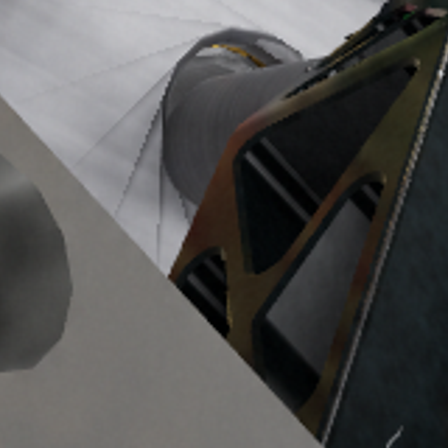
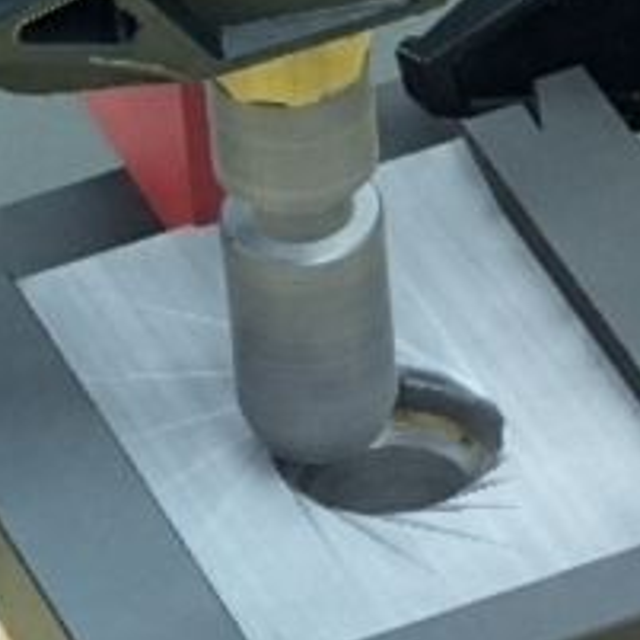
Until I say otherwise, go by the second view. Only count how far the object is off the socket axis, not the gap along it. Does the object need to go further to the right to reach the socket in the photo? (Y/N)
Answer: Y
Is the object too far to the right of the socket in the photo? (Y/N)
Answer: N
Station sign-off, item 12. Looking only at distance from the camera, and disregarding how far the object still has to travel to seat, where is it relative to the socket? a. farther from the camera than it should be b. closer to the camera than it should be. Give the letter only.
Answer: a
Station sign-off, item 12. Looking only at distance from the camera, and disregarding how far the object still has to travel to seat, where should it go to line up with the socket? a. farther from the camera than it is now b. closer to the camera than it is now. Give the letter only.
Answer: b
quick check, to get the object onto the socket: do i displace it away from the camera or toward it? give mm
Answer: toward the camera, 1.6 mm
